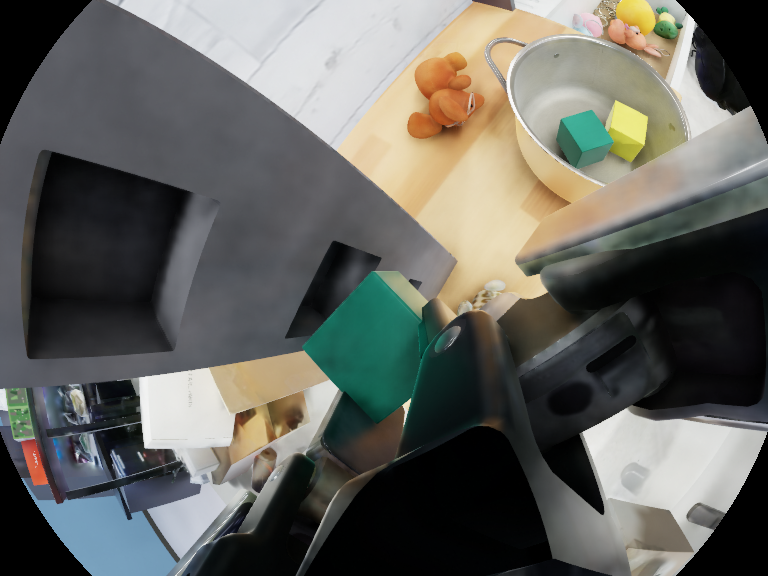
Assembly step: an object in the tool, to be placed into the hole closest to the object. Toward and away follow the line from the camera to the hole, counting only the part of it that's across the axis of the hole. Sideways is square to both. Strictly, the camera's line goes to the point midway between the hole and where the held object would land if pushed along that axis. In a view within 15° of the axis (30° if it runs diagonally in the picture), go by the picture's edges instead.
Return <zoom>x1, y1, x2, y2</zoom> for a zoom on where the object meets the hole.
<zoom>260, 140, 510, 390</zoom>
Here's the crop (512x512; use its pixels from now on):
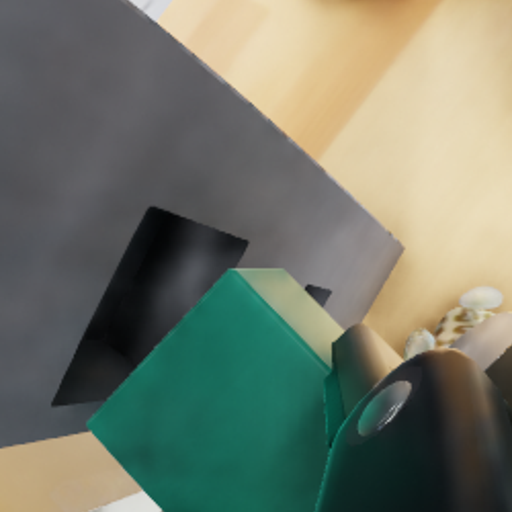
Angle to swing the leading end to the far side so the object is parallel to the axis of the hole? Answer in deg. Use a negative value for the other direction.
15
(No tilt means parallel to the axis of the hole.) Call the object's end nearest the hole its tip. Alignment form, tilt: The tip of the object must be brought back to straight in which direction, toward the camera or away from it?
The tip must be brought back 15° away from the camera.
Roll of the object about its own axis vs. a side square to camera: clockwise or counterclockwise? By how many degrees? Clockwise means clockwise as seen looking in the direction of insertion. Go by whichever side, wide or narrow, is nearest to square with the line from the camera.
20° counterclockwise
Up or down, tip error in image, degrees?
Up 11°
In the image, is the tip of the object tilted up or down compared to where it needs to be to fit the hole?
up
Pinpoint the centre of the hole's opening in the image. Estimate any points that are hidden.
[159, 315]
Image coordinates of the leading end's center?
[192, 337]
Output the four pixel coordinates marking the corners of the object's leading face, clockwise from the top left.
[230, 265], [282, 266], [167, 384], [82, 425]
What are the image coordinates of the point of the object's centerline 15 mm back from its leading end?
[262, 412]
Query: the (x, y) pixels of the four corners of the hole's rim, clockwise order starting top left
[149, 204], [250, 241], [167, 391], [49, 407]
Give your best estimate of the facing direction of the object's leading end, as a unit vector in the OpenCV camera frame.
[-0.69, -0.71, 0.14]
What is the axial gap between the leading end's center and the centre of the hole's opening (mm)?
7
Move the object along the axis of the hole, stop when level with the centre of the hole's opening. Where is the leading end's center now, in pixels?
[159, 314]
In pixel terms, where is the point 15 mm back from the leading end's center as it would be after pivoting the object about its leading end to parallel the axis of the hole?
[272, 396]
